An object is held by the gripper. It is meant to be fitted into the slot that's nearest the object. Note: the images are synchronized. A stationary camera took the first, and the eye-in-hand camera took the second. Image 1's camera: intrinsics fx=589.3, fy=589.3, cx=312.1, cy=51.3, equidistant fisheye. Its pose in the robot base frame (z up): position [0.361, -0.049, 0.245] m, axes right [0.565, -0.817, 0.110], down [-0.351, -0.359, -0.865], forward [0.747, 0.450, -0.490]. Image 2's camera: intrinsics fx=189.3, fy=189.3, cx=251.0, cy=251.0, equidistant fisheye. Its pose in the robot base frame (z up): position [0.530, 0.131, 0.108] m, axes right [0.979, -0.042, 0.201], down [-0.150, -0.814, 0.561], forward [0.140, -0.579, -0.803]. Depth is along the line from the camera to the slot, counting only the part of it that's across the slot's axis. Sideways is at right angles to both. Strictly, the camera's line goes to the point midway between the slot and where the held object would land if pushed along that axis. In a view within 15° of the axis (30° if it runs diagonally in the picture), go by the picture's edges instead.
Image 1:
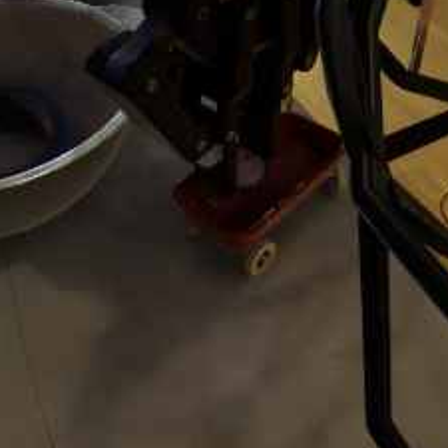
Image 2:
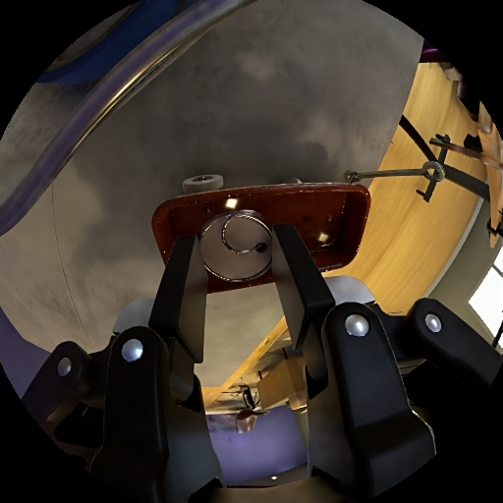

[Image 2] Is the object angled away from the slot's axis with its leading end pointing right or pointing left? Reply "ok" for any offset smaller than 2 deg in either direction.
Right

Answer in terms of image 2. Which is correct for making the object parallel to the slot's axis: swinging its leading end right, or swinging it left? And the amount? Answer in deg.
5 deg left

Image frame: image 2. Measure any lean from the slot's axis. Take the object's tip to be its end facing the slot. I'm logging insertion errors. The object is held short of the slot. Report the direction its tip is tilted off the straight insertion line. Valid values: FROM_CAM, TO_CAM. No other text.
FROM_CAM

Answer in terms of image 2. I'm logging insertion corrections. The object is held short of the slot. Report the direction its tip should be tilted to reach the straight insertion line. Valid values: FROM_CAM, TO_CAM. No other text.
TO_CAM

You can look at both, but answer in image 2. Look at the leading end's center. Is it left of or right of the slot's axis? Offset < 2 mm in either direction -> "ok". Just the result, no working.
Left

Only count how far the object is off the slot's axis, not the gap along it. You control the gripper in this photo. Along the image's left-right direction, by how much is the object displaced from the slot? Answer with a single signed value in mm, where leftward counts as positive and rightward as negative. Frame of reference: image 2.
+15.0 mm

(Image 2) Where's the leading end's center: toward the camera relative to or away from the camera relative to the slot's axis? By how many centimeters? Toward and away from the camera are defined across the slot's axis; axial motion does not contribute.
1.05 cm toward

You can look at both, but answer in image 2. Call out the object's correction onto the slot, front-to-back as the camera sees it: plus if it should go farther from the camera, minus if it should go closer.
+10.5 mm
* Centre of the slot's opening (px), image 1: (266, 165)
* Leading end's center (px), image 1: (237, 167)
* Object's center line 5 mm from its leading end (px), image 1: (237, 160)
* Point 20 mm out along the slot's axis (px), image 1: (268, 135)
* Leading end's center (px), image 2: (238, 247)
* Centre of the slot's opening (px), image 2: (277, 242)
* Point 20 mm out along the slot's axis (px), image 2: (295, 272)
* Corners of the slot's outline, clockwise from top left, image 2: (152, 211), (370, 191), (351, 263), (181, 294)
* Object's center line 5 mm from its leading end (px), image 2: (239, 254)
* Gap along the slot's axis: 0.64 cm
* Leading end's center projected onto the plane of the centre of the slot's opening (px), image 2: (236, 238)
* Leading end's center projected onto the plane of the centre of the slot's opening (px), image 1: (237, 177)
